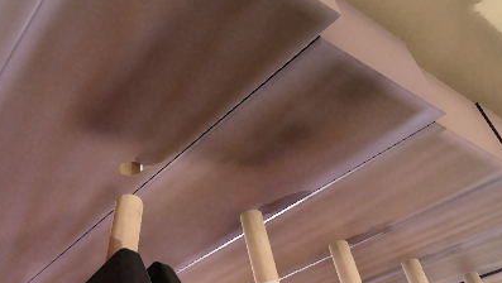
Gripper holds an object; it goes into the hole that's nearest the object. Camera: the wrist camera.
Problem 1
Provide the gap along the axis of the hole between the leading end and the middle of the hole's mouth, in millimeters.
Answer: 7

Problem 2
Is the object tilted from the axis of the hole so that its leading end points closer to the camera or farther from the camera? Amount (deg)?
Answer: 3 degrees farther

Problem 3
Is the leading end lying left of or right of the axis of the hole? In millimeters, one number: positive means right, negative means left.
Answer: -1

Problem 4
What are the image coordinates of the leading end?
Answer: (129, 200)

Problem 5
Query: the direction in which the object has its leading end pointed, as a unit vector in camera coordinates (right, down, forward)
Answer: [0.10, -0.77, 0.63]

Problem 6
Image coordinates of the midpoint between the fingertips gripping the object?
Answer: (126, 273)

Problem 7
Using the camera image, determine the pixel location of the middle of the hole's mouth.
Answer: (130, 168)

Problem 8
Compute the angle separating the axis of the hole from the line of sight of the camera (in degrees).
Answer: 57

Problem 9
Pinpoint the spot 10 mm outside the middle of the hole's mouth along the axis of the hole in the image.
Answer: (133, 210)

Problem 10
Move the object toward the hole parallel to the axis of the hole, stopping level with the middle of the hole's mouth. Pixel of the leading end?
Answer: (127, 169)

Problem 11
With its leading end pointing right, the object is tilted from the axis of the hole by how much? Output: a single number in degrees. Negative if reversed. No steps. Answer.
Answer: +11

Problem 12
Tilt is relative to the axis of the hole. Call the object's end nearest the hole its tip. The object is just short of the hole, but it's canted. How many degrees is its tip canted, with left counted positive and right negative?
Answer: -11°
